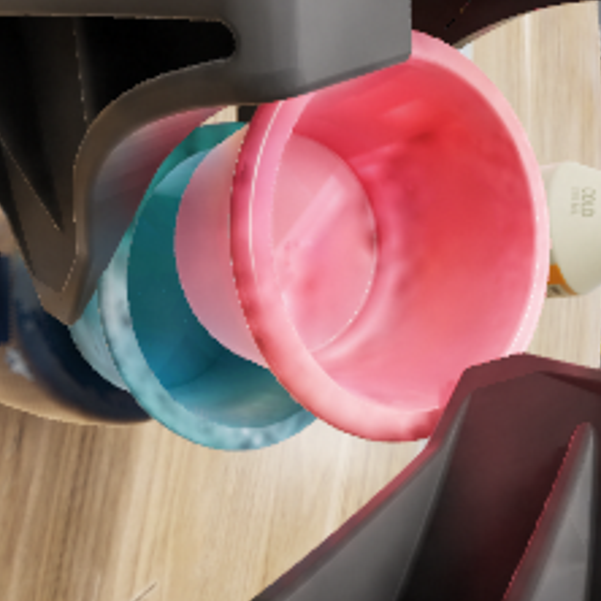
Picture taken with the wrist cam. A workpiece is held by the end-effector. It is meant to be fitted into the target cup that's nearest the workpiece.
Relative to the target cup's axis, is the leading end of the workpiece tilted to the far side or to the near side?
Far side
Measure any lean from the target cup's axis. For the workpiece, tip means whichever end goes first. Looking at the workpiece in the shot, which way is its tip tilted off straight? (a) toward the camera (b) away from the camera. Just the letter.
b
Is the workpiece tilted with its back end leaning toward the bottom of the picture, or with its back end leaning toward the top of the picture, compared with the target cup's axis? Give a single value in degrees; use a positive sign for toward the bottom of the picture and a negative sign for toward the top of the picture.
2
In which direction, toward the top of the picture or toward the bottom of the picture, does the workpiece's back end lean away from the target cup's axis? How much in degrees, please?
2 degrees down
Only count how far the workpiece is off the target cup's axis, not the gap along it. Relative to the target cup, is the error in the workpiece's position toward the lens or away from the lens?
Away from the lens
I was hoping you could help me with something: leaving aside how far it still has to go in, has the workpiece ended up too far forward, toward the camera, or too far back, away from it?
back
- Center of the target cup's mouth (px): (255, 284)
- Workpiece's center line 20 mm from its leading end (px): (336, 239)
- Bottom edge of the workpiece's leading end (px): (293, 362)
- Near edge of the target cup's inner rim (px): (127, 298)
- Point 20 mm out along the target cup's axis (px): (316, 280)
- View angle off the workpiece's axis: 31 degrees
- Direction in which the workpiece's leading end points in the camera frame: [-0.48, 0.14, 0.87]
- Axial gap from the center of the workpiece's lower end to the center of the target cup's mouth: 7 mm
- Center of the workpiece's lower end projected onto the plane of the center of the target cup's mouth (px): (263, 247)
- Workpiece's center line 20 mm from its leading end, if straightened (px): (348, 235)
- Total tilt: 10 degrees
